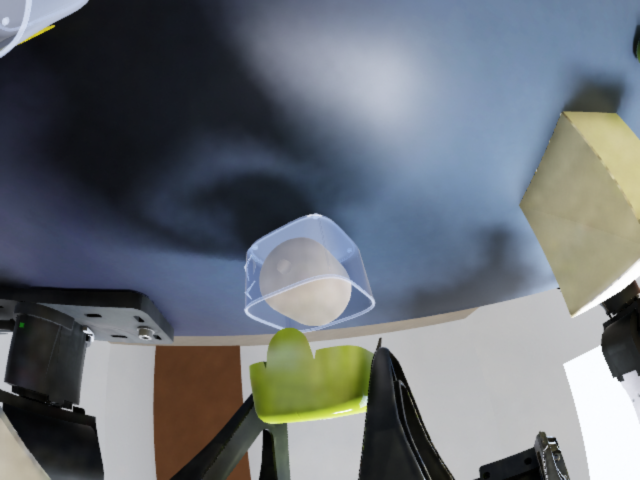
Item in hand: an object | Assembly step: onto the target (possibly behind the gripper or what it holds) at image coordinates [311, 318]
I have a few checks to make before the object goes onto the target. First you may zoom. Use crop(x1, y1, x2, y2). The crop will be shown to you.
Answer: crop(240, 270, 430, 460)
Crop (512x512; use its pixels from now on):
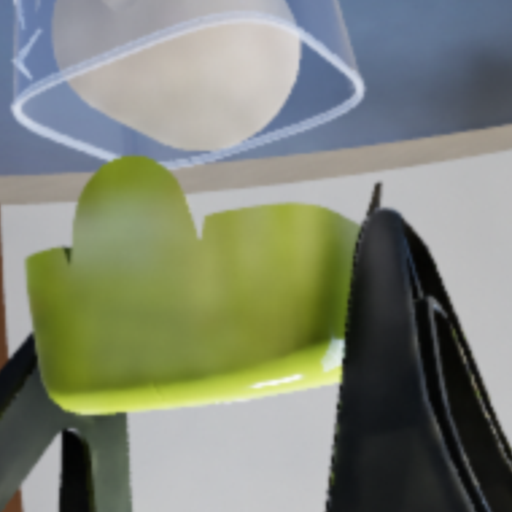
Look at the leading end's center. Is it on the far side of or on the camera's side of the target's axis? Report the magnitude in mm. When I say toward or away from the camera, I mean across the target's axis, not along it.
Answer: 0 mm
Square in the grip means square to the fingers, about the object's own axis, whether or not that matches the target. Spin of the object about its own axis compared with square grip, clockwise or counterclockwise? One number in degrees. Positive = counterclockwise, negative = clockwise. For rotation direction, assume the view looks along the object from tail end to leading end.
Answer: -7
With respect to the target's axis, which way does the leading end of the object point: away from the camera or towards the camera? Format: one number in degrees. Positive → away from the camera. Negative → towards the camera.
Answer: -1
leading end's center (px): (201, 193)
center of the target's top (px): (193, 131)
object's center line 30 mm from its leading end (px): (231, 396)
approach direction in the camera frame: [-0.14, -0.80, 0.59]
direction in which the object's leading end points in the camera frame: [-0.14, -0.81, 0.58]
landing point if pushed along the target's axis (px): (192, 131)
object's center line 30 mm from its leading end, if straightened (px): (231, 395)
